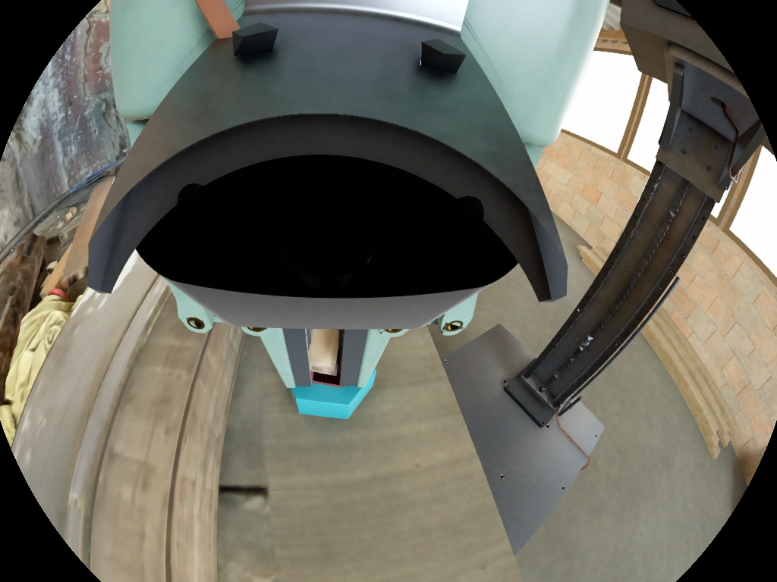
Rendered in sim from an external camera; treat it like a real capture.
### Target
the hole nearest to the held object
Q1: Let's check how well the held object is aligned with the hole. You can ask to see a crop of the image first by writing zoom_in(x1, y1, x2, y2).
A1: zoom_in(270, 300, 370, 400)
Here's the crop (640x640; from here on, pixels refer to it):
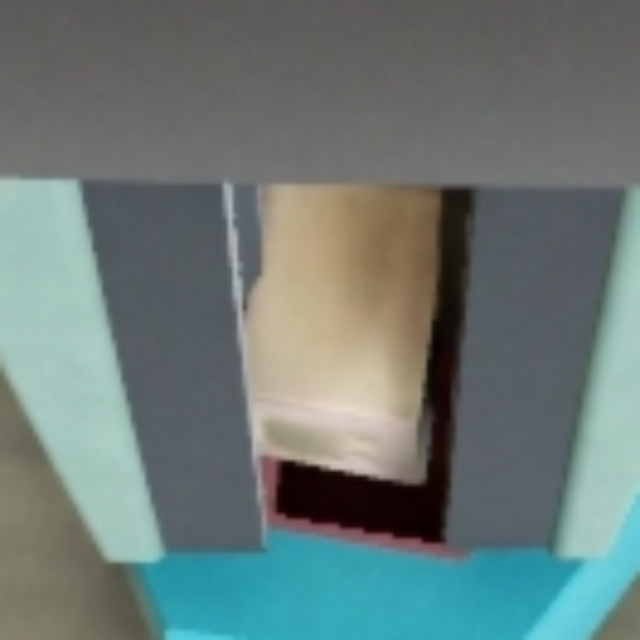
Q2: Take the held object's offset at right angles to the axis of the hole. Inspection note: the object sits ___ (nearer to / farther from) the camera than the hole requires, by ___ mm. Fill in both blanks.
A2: Farther from, 4.0 mm
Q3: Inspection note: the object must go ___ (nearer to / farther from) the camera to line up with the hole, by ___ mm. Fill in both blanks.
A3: Nearer to, 4.0 mm
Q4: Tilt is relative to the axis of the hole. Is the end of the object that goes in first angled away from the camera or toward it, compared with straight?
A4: away
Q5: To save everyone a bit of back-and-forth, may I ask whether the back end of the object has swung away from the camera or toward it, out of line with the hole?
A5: Toward
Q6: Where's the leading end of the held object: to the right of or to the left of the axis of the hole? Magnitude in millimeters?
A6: Left, 1.7 mm
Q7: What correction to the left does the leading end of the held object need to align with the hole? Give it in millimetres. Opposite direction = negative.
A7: -1.7
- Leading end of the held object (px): (345, 353)
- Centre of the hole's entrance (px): (367, 413)
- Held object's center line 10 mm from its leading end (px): (344, 300)
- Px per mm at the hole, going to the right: 12.7
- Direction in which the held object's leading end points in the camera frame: [-0.19, 0.59, 0.79]
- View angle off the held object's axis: 23°
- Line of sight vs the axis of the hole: 33°
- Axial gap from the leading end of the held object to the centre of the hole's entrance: 2.5 mm
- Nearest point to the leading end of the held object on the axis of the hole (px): (367, 395)
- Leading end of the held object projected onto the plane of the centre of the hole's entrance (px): (345, 371)
